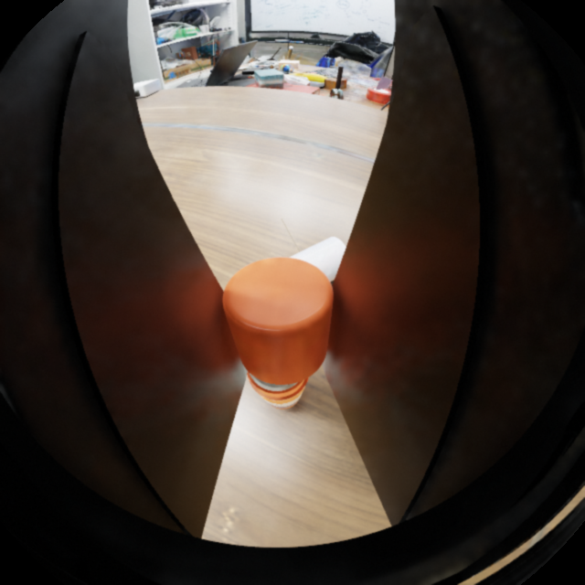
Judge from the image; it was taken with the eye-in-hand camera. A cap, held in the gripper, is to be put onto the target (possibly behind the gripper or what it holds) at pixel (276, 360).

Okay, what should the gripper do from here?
Tilt the cap's upper end 2 degrees right and 17 degrees down in the image, pivoting on its leading end. Move the cap 0.28 cm left. Then push it straight on.
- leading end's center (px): (282, 345)
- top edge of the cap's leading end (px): (284, 312)
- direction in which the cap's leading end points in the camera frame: [0.03, 0.72, 0.69]
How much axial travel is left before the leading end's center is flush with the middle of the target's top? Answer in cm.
Unclear from nearly end-on: probably 1.20 to 2.30 cm. A look from the side would help.
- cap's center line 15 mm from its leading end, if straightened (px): (281, 327)
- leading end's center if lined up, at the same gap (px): (273, 346)
